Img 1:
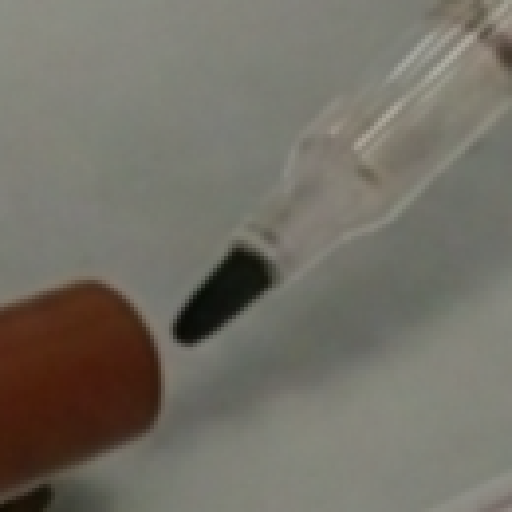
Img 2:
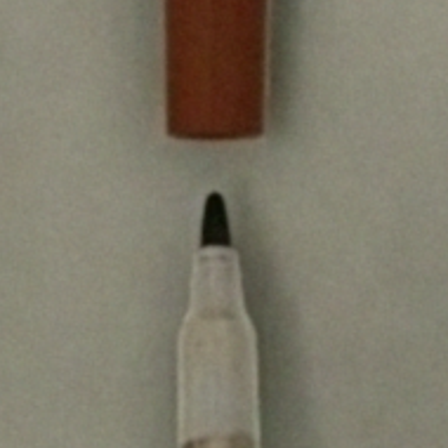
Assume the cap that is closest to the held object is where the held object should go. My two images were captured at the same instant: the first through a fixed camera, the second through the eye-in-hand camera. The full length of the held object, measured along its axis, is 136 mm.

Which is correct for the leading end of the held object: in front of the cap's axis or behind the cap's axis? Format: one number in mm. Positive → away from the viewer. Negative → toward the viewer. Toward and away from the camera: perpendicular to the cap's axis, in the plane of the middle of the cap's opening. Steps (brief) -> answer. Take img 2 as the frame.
Img 2: leading end at (214, 192), cap at (215, 137)
Img 1: leading end at (177, 340), cap at (107, 360)
Let g be the gap along the axis, d the offset away from img 2's camera, and s the offset to the right in img 2
s ≈ -0.1 mm
In img 2 it looks 5.7 mm out along the axis: 1.0 g + 0.06 d = 5.7
In img 1 it looks 0.4 mm across the axis (down is positive): 0.86 d - 0.52 s = 0.4
Solving: g = 5.7 mm, d = 0.4 mm
Answer: 0.4
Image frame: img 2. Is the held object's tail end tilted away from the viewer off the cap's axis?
No
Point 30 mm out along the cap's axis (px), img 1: (445, 226)
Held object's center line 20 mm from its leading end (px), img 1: (379, 145)
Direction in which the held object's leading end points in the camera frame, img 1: [-0.55, 0.59, -0.59]
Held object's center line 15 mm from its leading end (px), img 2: (216, 323)
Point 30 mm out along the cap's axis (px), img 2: (214, 416)
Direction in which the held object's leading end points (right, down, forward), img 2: [-0.01, -0.98, 0.19]
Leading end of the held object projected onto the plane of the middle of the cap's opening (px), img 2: (214, 138)
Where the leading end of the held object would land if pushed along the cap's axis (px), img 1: (108, 367)
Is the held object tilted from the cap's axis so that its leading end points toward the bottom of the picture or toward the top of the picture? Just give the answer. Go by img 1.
Down
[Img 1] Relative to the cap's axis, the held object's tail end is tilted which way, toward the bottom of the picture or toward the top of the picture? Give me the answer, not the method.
Up
